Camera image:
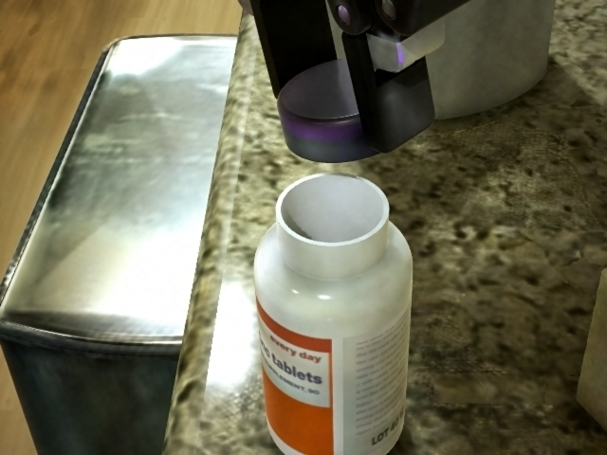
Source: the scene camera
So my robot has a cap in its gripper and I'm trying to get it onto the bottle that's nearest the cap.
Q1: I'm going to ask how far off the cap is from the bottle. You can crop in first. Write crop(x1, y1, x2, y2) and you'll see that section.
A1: crop(210, 30, 500, 320)
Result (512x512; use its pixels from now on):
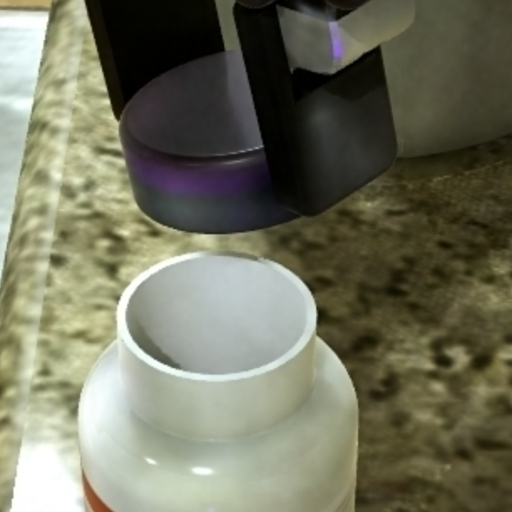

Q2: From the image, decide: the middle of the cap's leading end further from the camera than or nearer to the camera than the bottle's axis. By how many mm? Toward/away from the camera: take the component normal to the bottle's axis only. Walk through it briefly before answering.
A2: Bottom at (248, 171), bottle at (216, 313)
Gap along the axis ≈ 19.7 mm
Pushed straight on, it lands at (248, 263)
Its miss has a component of 49.9 px further from the camera
Scale that way ≈ 3.7 px/mm
Offset = 49.9 / 3.7 = 13.5 mm
So: Further, 13.5 mm

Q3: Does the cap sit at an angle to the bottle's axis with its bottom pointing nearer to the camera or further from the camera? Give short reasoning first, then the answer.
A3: If it were straight, the cap would be seen about 54° from end-on
It's seen about 61° from end-on
Its top leans 61 - 54 = 7° further from the camera, so its bottom points nearer to the camera
So: Nearer

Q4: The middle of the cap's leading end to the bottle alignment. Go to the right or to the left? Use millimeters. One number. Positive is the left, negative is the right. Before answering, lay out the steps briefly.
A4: Bottom at (248, 171), bottle at (216, 313)
Gap along the axis ≈ 19.7 mm
Pushed straight on, it lands at (248, 263)
Its miss has a component of 32.1 px to the right
Scale that way ≈ 5.8 px/mm
Offset = 32.1 / 5.8 = 5.5 mm
So: 5.5

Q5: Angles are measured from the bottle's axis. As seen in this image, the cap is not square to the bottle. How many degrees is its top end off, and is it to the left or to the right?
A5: 10 degrees, to the left

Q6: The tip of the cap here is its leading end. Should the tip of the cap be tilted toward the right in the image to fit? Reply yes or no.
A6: no
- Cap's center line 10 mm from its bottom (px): (237, 119)
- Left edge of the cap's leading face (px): (133, 190)
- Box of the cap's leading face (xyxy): [133, 112, 365, 235]
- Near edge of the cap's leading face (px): (247, 233)
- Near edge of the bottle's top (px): (216, 381)
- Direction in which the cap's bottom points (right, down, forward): [0.20, 0.80, 0.56]
